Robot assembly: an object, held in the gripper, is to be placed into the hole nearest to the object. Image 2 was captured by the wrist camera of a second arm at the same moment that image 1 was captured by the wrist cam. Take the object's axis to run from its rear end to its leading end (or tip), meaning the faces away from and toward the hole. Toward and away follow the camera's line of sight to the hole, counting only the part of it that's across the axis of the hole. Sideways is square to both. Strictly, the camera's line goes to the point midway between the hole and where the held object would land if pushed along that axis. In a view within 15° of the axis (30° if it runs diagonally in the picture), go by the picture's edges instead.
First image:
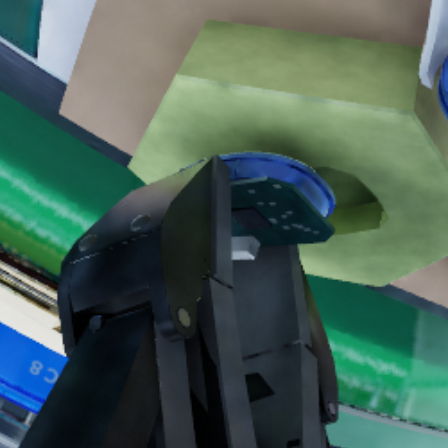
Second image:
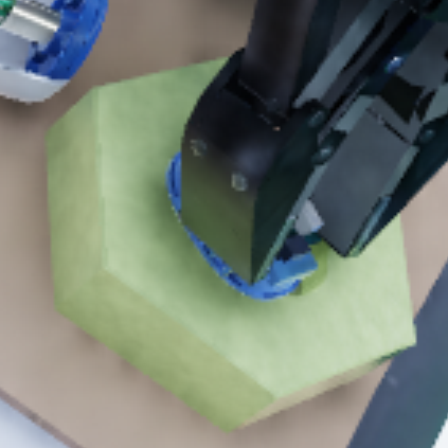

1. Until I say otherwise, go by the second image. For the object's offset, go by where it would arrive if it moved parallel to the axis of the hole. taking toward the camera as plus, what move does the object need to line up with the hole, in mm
-18.1 mm
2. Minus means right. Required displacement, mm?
-2.4 mm
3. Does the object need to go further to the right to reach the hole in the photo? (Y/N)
Y
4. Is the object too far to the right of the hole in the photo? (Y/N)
N
